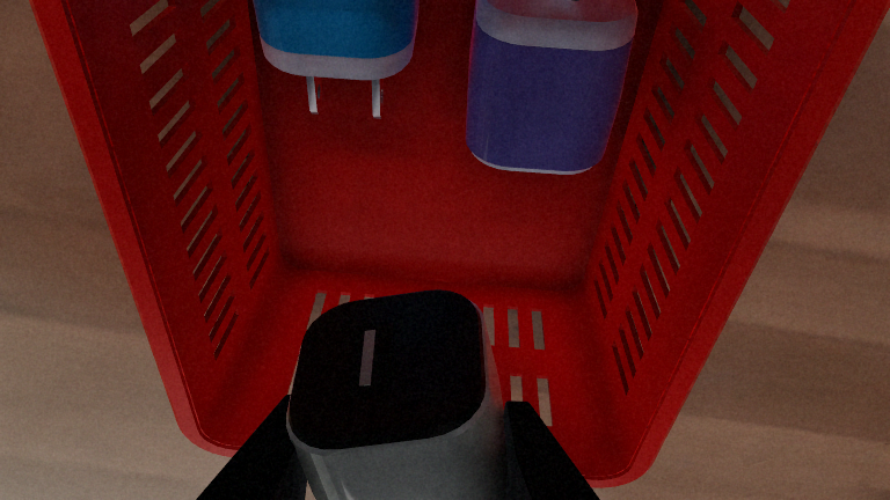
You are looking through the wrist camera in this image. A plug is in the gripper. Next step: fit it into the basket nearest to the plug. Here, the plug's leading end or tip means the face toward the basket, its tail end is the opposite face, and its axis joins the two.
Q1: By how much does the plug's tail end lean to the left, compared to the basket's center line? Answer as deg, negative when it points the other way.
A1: -3

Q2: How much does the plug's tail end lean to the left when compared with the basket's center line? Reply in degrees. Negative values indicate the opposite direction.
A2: -3

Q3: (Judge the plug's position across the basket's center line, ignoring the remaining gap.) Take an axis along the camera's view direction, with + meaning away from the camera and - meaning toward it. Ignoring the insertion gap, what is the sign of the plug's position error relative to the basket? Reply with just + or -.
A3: +

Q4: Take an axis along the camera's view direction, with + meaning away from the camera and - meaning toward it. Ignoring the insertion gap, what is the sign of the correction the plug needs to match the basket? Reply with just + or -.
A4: -

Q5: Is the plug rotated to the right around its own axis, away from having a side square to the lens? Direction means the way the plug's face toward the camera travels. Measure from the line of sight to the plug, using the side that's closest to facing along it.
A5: no

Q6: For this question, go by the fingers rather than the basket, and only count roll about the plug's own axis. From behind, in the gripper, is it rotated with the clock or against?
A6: against

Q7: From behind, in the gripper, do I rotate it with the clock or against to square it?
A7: with

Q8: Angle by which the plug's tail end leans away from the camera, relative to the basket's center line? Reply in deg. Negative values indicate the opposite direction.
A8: -8

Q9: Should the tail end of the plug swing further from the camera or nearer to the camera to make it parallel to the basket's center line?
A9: further

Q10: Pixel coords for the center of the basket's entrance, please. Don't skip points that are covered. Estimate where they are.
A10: x=427, y=271

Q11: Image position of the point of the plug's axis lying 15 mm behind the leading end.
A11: x=409, y=428

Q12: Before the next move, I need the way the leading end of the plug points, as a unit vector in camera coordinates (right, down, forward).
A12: [-0.01, -0.60, 0.80]

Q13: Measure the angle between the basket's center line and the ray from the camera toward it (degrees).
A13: 47°

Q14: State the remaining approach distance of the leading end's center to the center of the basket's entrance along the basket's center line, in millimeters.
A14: 12.1 mm

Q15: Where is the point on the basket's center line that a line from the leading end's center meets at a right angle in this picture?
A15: x=421, y=325

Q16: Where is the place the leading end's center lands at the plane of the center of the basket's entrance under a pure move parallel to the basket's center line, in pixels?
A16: x=417, y=305

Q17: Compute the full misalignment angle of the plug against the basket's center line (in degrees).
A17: 9°

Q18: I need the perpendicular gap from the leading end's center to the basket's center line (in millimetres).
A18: 9.4 mm
